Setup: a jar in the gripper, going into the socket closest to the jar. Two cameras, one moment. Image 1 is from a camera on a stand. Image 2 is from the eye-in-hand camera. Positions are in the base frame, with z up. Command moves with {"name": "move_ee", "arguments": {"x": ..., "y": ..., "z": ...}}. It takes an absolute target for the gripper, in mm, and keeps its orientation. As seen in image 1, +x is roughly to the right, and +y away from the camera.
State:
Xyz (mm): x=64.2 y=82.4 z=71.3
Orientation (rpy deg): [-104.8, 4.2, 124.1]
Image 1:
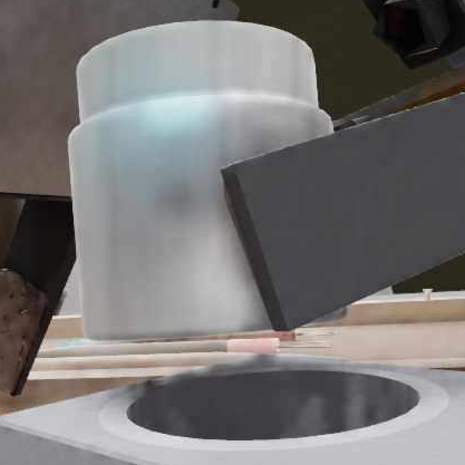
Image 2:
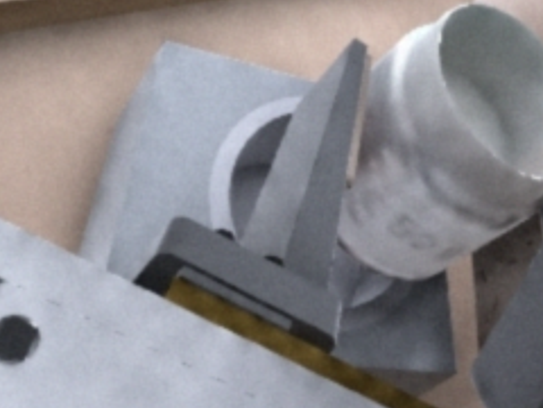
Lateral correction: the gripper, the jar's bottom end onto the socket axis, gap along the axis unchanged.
{"name": "move_ee", "arguments": {"x": 74.2, "y": 76.0, "z": 71.3}}
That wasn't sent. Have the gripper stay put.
{"name": "move_ee", "arguments": {"x": 64.2, "y": 82.4, "z": 71.3}}
